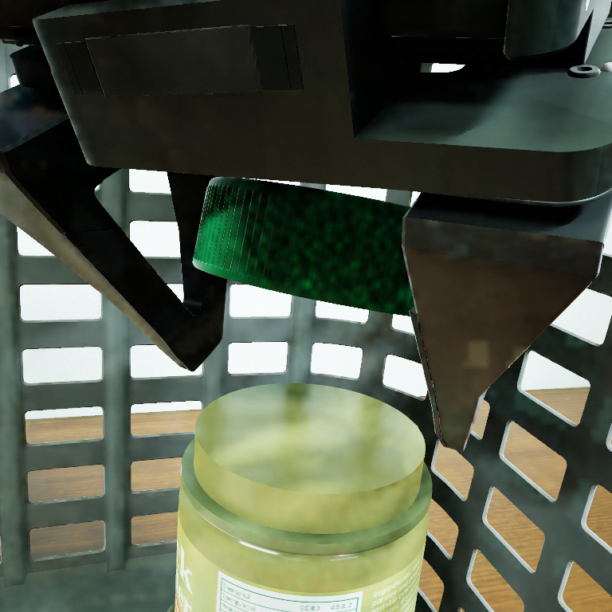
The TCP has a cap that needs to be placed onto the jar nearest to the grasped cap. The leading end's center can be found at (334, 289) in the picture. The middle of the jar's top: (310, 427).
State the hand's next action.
Swing the cap's back end 6.0° left and 9.0° towards the camera, pivoting on its leading end. Shift the cap 3 mm left and 4 mm away from the camera. Then slide it straight on.
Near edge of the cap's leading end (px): (338, 304)
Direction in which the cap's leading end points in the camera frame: [-0.18, 0.98, 0.12]
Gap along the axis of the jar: 39 mm
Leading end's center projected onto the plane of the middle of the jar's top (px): (321, 435)
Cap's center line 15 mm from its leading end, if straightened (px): (340, 226)
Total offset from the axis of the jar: 5 mm
